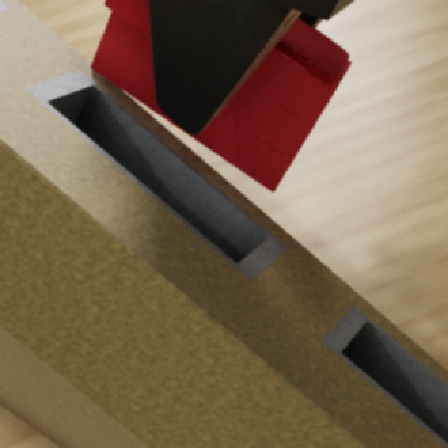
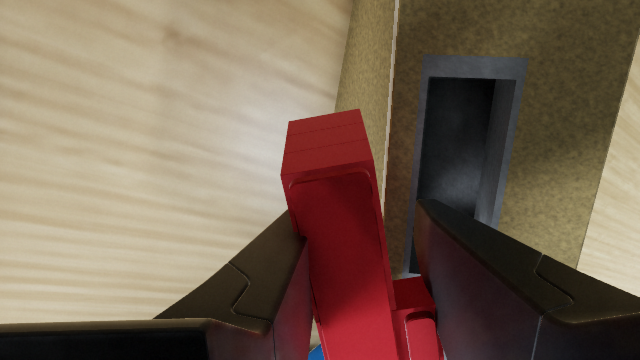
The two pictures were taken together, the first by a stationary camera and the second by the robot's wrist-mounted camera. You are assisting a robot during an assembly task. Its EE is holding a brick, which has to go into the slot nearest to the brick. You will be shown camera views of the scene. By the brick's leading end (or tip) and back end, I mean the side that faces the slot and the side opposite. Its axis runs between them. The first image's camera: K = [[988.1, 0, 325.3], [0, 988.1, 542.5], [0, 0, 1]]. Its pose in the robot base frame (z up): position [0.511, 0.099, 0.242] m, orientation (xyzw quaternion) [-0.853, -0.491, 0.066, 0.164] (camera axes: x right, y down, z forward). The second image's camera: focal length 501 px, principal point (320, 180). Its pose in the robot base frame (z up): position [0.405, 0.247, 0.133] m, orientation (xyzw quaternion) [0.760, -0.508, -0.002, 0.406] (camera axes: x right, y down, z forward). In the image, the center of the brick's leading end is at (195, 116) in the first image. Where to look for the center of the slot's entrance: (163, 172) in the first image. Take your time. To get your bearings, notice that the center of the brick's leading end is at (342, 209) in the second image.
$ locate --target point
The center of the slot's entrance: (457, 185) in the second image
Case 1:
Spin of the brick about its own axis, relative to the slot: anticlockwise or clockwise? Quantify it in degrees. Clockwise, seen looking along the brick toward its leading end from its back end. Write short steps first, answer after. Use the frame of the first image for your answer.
Across its leading end, its midline runs from (104, 53) to (282, 176)
Matched to the slot, that would run from (114, 46) to (275, 185)
So it's rolled about 11° anticlockwise
Answer: 11 degrees anticlockwise
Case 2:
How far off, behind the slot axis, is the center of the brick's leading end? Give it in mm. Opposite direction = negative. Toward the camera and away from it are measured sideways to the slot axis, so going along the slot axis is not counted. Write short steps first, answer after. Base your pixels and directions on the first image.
The first image: leading end at (195, 116), slot at (163, 172)
The second image: leading end at (342, 209), slot at (457, 185)
Let g be the gap along the axis, d the offset away from the first image's camera, and s the offset to the right in the first image
s ≈ 0.2 mm
In the first image it looks 14.6 mm out along the axis: 0.88 g + 0.48 d = 14.6
In the second image it looks -27.0 mm across the axis (right is positive): -0.99 d + 0.1 s = -27.0
Solving: g = 1.7 mm, d = 27.3 mm
Answer: 27.3
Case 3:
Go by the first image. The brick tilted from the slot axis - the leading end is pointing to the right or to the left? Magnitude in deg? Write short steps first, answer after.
Leading end at (195, 116)
10 mm back along its center line: (213, 81)
If it were straight, that would be at (216, 80)
The difference has a component of 1.9 px to the left
At about 4.69 px/mm, that's 1.9 / 4.69 = 0.4 mm
Its back end leans asin(0.4 / 10) = 2° that way, so its leading end points to the right
Answer: 2 degrees right
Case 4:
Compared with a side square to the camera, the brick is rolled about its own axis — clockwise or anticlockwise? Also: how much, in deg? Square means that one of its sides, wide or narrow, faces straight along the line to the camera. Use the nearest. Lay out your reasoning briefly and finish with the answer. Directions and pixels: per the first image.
Across its leading end, its midline runs from (104, 53) to (282, 176)
Square to the camera, that would run from (100, 58) to (285, 171)
So it's rolled about 6° clockwise
Answer: 6 degrees clockwise
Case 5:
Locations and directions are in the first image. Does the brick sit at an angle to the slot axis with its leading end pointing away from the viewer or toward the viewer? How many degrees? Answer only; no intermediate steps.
7 degrees away
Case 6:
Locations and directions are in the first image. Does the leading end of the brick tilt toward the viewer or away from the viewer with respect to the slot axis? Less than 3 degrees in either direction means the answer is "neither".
away
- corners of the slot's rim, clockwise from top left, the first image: (46, 101), (92, 84), (270, 237), (237, 263)
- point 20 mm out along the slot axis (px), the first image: (207, 93)
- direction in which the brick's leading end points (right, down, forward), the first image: [-0.49, 0.48, 0.73]
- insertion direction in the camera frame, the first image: [-0.54, 0.55, 0.64]
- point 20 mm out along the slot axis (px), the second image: (470, 229)
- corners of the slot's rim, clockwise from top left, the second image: (428, 76), (516, 79), (481, 278), (408, 273)
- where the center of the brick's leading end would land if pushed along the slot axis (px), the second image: (342, 206)
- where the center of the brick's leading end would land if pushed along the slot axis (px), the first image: (192, 122)
